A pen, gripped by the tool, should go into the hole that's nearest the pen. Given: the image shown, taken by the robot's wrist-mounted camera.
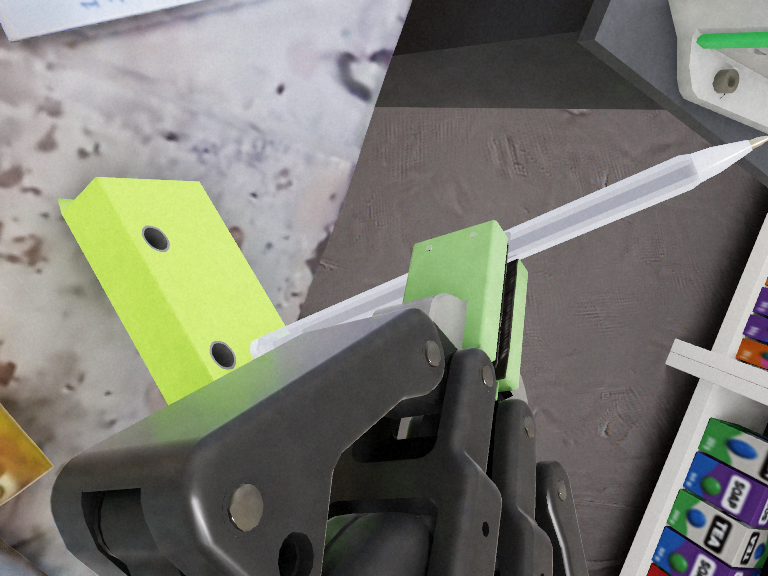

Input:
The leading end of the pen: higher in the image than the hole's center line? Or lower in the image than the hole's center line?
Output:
Lower
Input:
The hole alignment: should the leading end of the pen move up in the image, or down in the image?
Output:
Up
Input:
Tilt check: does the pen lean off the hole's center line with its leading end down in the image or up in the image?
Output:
Up
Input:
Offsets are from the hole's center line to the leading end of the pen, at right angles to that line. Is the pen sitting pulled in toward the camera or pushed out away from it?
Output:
Pulled in toward the camera, 3.7 mm.
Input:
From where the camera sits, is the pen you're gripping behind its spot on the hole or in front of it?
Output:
In front
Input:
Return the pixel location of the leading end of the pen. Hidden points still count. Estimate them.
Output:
(257, 352)
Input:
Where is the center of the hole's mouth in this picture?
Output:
(223, 355)
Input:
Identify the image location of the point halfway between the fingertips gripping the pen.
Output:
(472, 256)
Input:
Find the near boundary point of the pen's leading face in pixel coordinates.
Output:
(250, 357)
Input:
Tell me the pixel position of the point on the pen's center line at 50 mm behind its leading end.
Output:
(400, 292)
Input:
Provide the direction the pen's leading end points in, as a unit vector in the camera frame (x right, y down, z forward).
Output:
[-0.84, 0.36, 0.42]
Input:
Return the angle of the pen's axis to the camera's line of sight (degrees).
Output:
53°
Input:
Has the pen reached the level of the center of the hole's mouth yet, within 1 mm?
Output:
No
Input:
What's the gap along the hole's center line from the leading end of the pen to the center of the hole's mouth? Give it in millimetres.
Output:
13.6 mm
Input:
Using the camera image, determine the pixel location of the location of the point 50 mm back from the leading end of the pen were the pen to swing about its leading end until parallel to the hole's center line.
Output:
(382, 260)
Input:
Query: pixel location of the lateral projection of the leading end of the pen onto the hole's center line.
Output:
(252, 333)
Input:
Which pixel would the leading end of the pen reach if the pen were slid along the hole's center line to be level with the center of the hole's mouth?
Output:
(228, 374)
